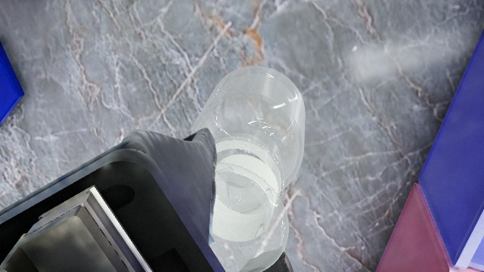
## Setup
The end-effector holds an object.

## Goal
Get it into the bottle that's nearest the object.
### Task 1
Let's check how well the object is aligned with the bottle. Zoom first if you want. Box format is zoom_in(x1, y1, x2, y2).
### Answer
zoom_in(170, 70, 360, 260)
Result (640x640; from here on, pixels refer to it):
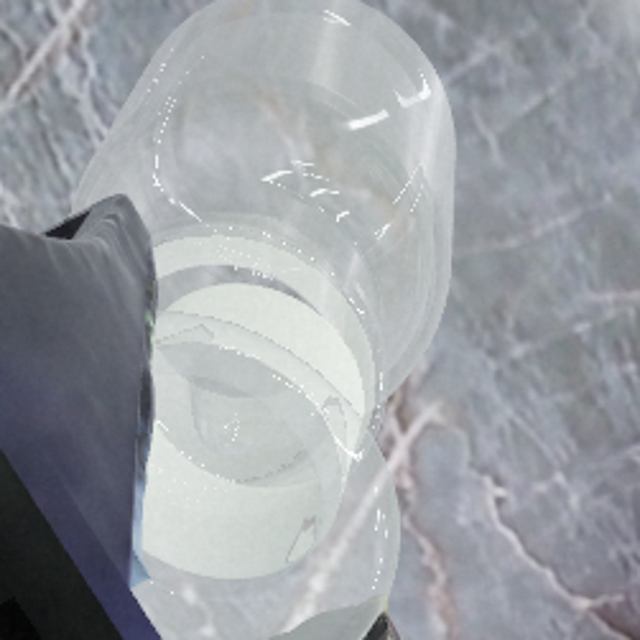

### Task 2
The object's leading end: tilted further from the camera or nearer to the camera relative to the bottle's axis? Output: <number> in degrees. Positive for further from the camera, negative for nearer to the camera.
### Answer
-6.4

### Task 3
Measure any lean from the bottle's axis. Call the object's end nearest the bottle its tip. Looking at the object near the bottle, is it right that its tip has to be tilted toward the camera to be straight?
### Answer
No

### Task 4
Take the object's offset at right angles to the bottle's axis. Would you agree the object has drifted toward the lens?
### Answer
Yes

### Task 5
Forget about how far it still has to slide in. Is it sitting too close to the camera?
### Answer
Yes

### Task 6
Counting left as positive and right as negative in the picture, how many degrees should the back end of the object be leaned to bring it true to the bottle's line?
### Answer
-7.8°

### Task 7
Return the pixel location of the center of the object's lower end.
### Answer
[250, 388]

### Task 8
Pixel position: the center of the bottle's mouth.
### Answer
[220, 379]

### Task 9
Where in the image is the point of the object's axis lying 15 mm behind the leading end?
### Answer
[205, 469]

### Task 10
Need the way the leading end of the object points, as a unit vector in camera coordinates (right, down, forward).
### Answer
[0.27, -0.41, 0.87]

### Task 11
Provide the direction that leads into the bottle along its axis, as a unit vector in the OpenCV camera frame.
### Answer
[0.11, -0.35, 0.93]

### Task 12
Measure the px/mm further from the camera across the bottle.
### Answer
8.8

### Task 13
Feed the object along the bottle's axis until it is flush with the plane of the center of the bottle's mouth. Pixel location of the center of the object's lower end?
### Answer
[262, 340]
